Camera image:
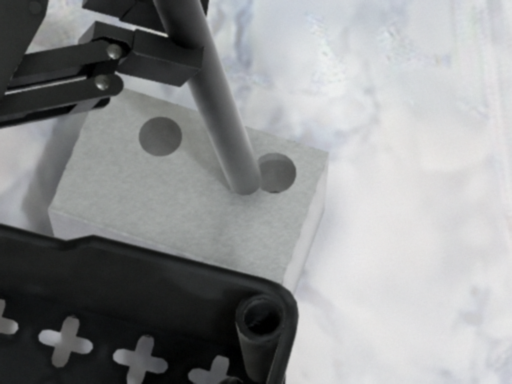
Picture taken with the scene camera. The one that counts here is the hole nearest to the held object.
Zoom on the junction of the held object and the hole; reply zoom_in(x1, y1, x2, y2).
zoom_in(150, 80, 340, 270)
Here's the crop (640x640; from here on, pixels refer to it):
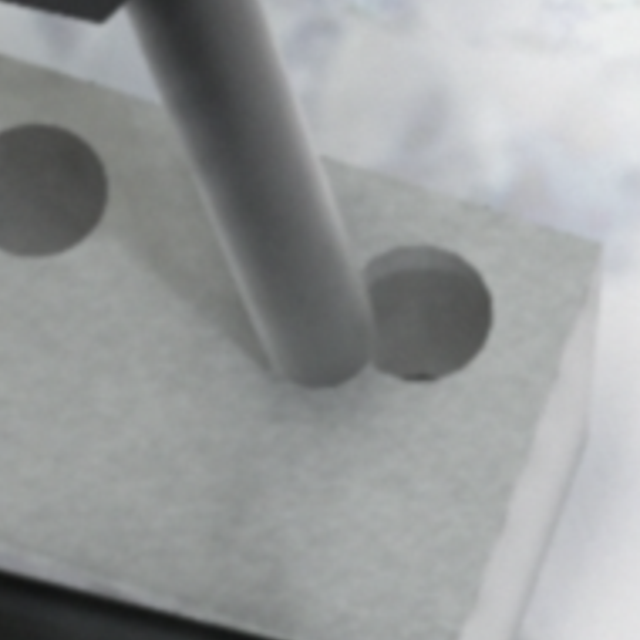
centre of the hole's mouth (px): [418, 312]
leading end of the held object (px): [321, 337]
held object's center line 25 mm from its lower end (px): [289, 254]
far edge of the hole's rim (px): [418, 243]
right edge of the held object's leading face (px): [379, 335]
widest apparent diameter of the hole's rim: 150 px
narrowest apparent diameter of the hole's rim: 135 px
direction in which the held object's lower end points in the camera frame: [0.12, 0.33, 0.94]
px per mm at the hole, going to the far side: 8.8
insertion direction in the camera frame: [0.00, 0.38, 0.92]
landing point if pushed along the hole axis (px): [321, 352]
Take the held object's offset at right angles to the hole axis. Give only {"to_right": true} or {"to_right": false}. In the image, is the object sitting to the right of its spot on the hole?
{"to_right": false}
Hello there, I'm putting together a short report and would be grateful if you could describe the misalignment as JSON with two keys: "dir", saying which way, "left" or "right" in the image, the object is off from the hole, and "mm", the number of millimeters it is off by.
{"dir": "left", "mm": 10}
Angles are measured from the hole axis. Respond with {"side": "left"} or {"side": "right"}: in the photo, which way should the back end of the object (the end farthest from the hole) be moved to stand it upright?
{"side": "right"}
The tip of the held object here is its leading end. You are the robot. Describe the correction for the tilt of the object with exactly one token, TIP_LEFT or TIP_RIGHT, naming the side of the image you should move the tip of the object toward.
TIP_LEFT
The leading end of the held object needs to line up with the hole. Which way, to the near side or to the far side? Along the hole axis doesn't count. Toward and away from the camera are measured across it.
far side
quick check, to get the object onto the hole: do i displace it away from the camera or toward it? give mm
away from the camera, 5 mm
